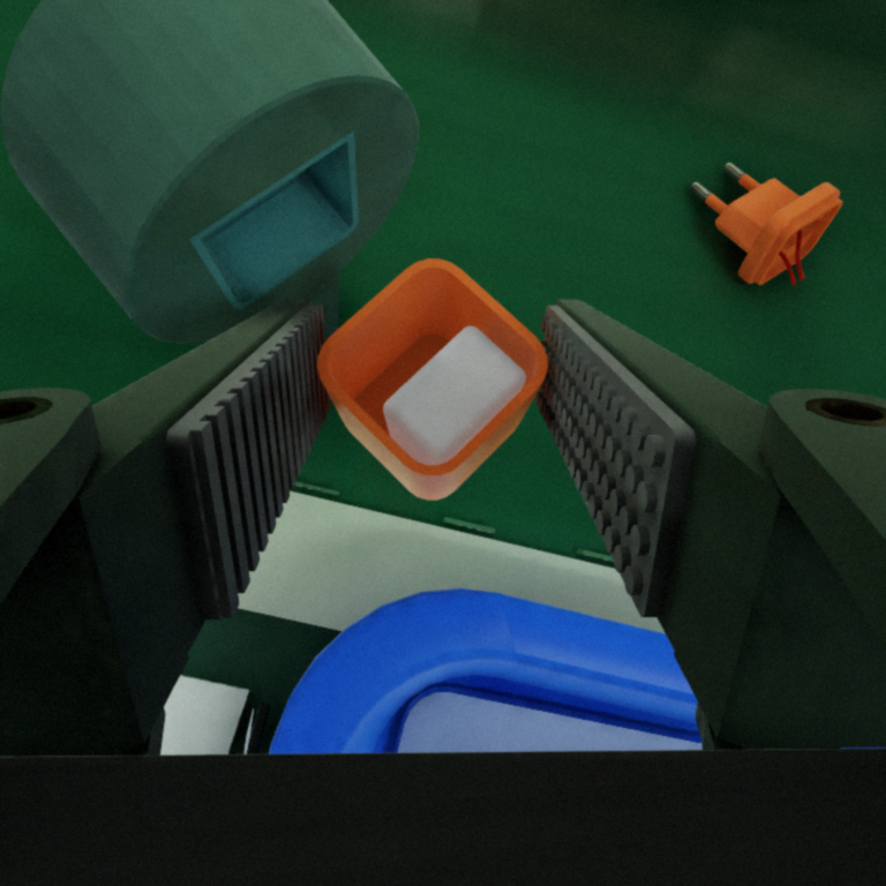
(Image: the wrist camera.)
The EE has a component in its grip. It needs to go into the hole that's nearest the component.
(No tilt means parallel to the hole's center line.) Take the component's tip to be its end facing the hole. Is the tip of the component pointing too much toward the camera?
No
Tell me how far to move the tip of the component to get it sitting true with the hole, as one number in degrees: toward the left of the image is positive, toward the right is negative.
-7°
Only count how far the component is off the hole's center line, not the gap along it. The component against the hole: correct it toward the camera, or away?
away
